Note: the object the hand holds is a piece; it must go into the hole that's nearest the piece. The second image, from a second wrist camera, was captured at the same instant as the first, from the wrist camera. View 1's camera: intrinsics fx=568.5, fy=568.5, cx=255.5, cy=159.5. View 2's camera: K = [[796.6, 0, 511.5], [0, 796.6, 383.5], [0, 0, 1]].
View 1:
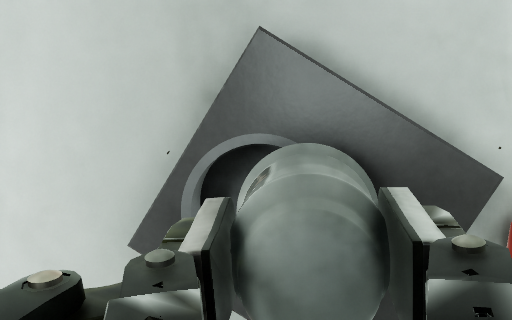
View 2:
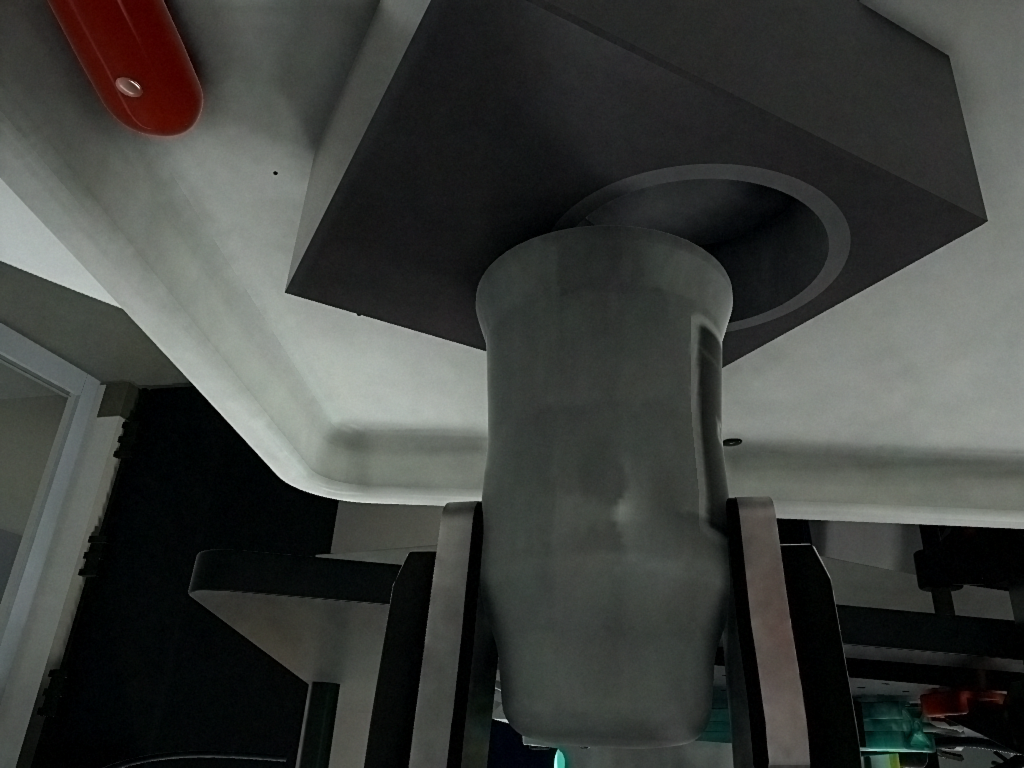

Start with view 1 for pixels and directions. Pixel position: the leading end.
(307, 212)
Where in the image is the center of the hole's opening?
(259, 212)
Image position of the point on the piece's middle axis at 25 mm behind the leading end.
(307, 231)
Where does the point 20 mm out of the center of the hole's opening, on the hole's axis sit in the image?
(255, 226)
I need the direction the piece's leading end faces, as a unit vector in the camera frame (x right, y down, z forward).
[0.08, -0.11, 0.99]
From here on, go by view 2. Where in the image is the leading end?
(601, 298)
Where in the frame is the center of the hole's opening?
(690, 264)
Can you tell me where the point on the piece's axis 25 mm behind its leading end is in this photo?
(603, 430)
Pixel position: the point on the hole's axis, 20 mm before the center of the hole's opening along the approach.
(694, 366)
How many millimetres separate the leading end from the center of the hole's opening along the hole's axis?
6.3 mm
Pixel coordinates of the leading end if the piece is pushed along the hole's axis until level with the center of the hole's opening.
(602, 268)
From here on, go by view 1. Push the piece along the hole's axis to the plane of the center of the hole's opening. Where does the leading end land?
(306, 208)
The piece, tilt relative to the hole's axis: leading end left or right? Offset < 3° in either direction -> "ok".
ok
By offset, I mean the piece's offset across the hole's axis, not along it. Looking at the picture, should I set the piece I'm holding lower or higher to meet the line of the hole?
lower
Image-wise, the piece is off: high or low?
High
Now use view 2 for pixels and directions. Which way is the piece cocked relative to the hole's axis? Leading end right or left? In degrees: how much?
Left, 1°
